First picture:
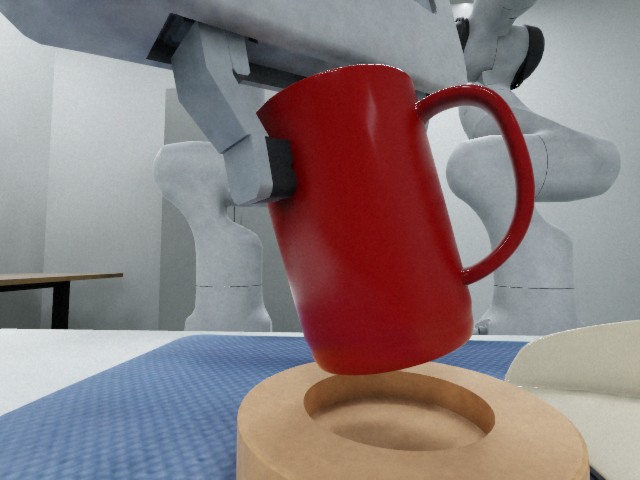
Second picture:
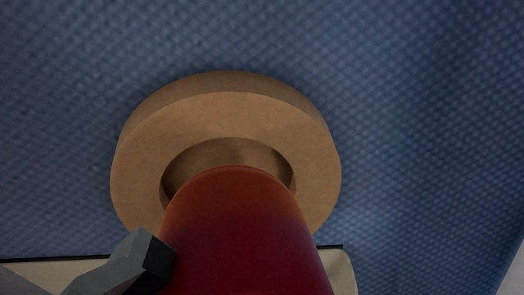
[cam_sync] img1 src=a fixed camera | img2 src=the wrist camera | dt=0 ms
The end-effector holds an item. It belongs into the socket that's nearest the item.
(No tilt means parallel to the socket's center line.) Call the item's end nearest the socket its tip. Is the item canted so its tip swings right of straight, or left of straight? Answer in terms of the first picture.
Right
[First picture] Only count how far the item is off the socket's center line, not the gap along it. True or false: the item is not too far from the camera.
False
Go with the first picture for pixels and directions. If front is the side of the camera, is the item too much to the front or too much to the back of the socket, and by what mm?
Too much to the back, 1.1 mm.
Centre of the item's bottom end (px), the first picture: (392, 343)
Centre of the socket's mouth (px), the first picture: (393, 399)
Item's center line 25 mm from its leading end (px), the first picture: (375, 282)
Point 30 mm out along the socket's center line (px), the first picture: (392, 320)
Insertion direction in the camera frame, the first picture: [0.00, 1.00, -0.07]
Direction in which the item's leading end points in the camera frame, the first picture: [0.26, 0.96, -0.08]
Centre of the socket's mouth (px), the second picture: (228, 192)
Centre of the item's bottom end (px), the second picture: (232, 221)
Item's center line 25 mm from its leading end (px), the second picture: (234, 252)
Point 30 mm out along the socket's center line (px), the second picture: (231, 236)
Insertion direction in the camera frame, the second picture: [-0.10, -0.59, 0.80]
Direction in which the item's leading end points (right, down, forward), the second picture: [-0.09, -0.37, 0.93]
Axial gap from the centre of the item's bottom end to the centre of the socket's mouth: 20.8 mm
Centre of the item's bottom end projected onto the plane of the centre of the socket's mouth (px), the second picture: (230, 192)
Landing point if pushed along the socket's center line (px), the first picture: (392, 398)
